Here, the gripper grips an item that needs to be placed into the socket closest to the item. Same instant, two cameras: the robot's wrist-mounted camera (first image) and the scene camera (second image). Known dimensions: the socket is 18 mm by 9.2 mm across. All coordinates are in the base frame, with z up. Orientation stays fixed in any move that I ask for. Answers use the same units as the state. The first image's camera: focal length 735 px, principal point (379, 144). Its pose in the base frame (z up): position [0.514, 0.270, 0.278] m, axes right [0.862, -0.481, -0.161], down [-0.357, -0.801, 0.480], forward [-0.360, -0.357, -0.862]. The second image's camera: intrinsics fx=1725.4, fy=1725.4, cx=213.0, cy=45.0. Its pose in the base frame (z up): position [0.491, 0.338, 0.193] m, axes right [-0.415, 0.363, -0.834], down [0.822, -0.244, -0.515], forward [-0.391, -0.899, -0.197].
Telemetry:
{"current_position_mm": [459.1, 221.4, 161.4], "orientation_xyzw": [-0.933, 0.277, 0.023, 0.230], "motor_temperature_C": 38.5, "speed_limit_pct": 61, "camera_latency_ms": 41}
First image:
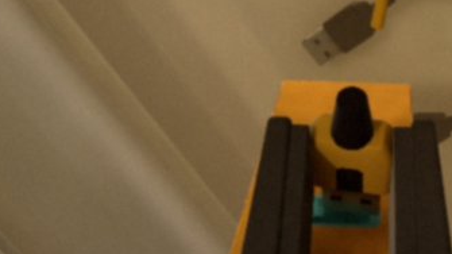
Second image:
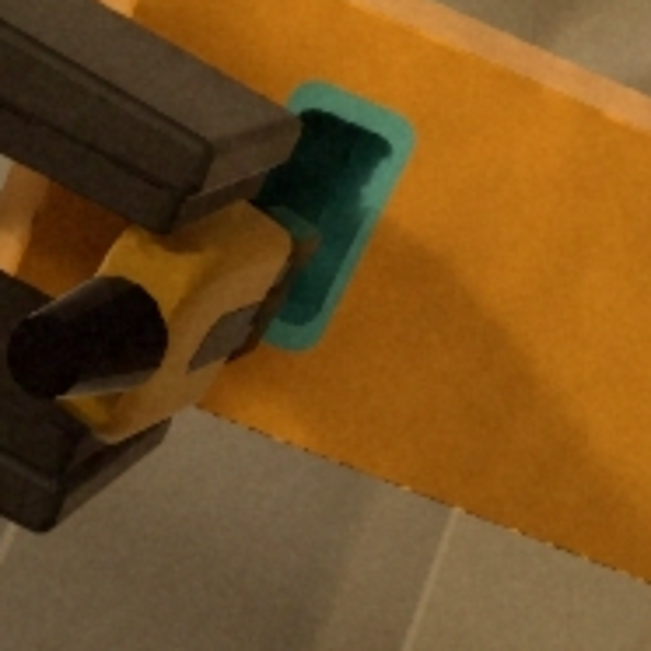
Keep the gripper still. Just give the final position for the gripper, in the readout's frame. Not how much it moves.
[459.1, 221.4, 161.4]
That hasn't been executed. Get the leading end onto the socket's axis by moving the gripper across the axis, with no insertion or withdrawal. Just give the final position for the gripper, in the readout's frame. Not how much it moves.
[454.5, 224.1, 160.6]
